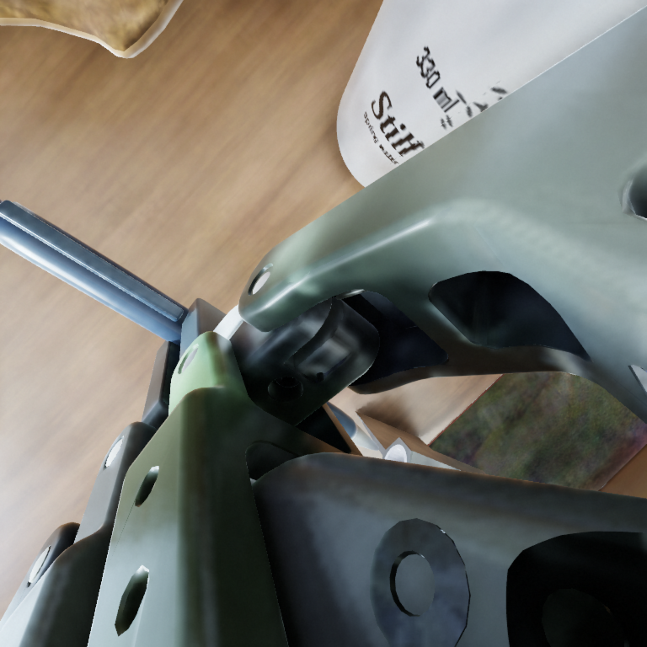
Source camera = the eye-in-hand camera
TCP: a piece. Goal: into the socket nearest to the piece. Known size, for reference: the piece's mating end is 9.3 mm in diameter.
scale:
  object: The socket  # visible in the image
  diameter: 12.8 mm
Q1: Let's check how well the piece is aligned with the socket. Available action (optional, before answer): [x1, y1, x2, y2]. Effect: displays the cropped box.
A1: [320, 400, 430, 510]
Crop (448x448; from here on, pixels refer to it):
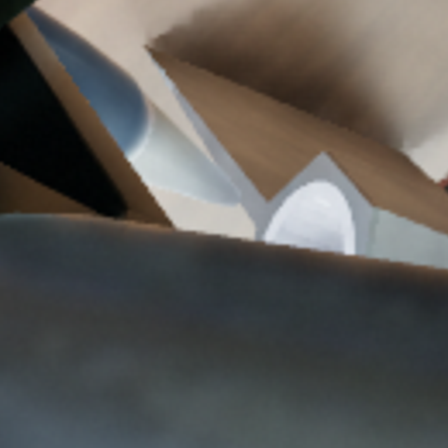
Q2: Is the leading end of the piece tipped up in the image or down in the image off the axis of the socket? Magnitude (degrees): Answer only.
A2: down, 7 degrees
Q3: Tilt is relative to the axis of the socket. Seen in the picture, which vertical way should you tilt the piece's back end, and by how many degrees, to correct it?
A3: Down, 7°
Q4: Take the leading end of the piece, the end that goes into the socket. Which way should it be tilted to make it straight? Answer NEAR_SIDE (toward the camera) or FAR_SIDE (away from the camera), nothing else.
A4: NEAR_SIDE
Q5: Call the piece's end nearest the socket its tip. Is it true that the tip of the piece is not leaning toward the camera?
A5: Yes
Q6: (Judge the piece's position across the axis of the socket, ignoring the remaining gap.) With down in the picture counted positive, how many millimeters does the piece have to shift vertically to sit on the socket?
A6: 4 mm
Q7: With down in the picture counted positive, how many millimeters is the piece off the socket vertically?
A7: -4 mm
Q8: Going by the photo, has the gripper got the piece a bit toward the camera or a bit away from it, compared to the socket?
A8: A bit away from the camera, 3 mm.
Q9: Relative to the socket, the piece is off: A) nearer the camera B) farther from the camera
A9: B
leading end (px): x=238, y=201
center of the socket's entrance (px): x=300, y=271
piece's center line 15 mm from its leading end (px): x=123, y=131
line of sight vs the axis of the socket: 59 degrees
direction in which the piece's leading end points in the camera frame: [0.73, 0.55, 0.41]
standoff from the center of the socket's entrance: 6 mm
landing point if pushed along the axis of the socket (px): x=293, y=222
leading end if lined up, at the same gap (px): x=243, y=249
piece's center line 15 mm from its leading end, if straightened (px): x=94, y=144
